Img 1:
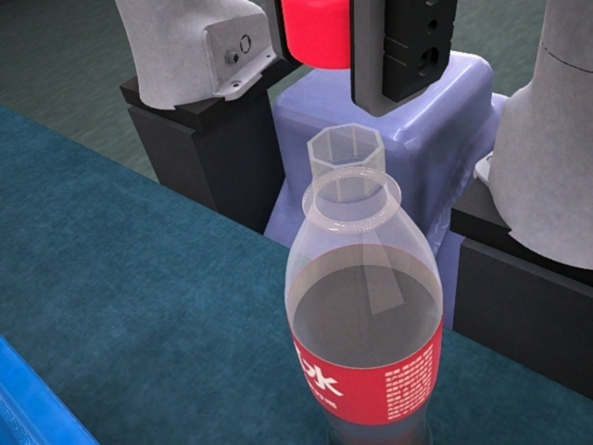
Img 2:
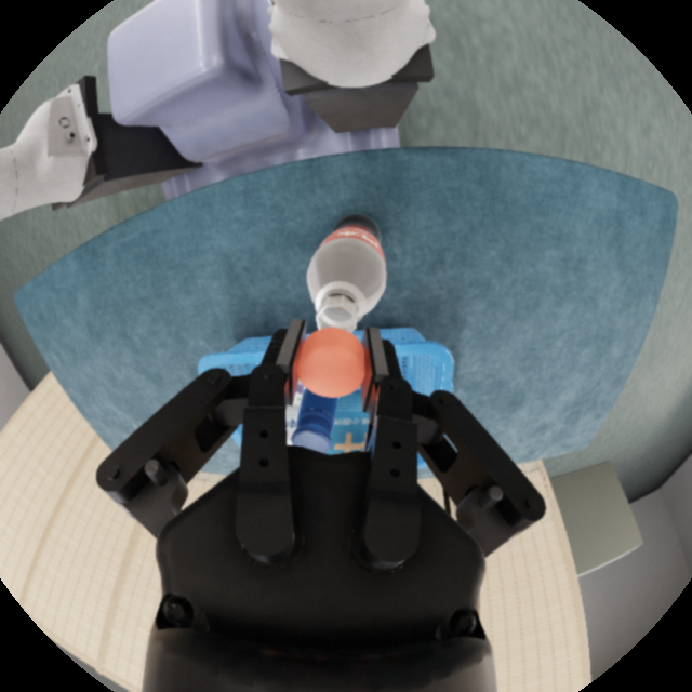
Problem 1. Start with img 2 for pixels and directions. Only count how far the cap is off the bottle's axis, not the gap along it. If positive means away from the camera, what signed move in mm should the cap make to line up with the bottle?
+2.3 mm
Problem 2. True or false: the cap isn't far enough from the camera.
True
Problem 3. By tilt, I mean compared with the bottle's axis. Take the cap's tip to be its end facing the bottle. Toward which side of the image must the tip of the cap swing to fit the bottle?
Right
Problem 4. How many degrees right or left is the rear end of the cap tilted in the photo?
3.6° right.
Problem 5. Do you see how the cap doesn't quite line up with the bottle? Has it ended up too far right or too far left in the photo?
It's ended up too far right.
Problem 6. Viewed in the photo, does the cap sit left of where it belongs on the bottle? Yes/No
No
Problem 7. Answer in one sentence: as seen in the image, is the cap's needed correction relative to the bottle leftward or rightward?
Its needed correction is leftward.
